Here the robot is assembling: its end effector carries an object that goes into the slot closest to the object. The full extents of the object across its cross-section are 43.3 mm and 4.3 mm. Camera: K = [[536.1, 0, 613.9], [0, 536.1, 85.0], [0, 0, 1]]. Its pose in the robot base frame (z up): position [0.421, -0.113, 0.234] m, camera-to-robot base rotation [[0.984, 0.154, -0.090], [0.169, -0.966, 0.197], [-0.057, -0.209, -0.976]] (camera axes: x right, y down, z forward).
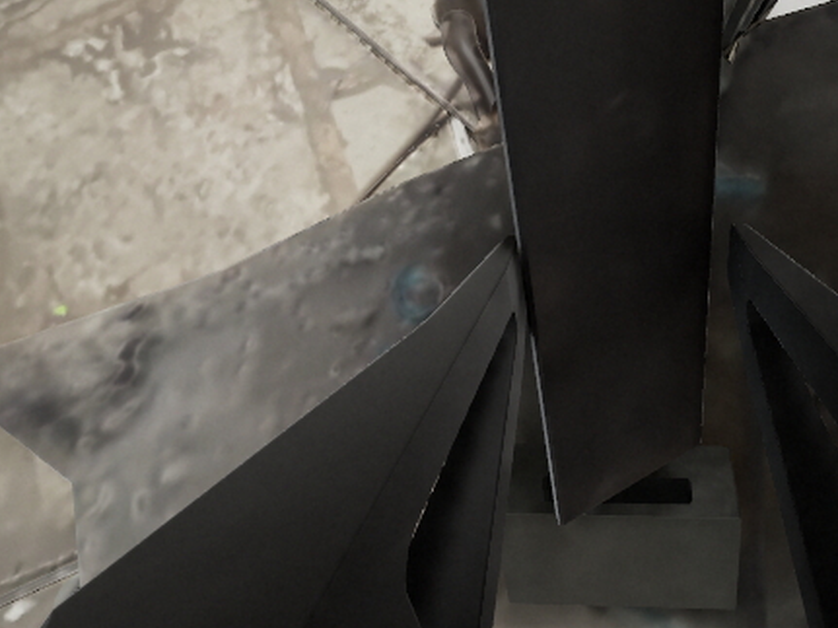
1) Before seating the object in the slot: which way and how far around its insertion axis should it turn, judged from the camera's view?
clockwise 29°
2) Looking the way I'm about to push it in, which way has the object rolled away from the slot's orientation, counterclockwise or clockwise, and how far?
Counterclockwise, 29°.
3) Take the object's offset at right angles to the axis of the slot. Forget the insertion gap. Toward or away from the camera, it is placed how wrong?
Too much toward the camera
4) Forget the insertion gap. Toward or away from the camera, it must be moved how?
Away from the camera
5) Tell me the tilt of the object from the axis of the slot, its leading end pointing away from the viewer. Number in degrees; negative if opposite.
6
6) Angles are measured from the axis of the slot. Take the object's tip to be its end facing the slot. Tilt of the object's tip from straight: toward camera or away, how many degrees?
Away, 6°
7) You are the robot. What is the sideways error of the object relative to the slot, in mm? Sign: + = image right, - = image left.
+4.9 mm
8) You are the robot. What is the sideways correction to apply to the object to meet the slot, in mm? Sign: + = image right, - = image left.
-4.9 mm
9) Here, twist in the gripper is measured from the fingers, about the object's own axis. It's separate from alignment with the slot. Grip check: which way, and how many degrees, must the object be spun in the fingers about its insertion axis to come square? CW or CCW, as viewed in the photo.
CW 25°
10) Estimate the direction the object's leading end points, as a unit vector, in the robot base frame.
[0.13, -0.77, -0.62]
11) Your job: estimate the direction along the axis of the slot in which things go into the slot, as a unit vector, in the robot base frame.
[0.15, -0.83, -0.54]
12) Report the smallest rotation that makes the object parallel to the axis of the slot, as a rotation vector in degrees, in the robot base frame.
[-6, -1, 1]
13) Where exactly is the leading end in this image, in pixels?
(632, 476)
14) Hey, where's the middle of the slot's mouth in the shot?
(615, 489)
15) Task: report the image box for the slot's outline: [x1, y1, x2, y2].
[538, 476, 693, 504]
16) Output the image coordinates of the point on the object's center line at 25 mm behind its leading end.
(630, 419)
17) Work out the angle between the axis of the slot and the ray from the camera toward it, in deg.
32
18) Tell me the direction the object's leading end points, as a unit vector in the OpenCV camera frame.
[0.03, 0.90, 0.44]
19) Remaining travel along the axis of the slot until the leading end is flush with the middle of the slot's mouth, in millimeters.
23.4 mm
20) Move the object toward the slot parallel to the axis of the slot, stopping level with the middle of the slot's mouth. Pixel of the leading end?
(634, 531)
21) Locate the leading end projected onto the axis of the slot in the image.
(612, 436)
